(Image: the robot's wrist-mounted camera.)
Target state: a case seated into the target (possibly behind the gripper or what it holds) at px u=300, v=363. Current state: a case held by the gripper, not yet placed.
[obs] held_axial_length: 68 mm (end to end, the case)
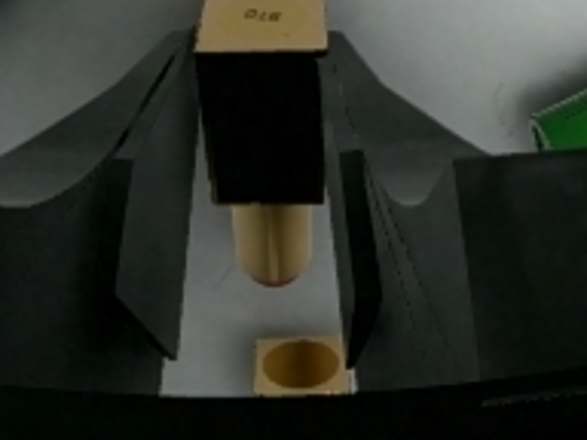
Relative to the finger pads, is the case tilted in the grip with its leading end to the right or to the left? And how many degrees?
0.3° left

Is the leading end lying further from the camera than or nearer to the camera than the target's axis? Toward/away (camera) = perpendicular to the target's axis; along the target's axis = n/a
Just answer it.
Further

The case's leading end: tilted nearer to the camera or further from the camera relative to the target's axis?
Further

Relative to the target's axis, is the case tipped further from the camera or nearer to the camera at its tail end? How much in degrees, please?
14.8° nearer

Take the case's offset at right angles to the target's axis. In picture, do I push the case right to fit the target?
Yes

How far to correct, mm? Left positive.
-5.0 mm

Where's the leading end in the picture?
(274, 269)

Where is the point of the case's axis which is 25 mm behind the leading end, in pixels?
(270, 192)

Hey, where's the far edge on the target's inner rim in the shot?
(298, 340)

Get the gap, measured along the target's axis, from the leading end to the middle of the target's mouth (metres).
0.0273

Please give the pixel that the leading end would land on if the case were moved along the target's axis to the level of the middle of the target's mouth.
(280, 356)
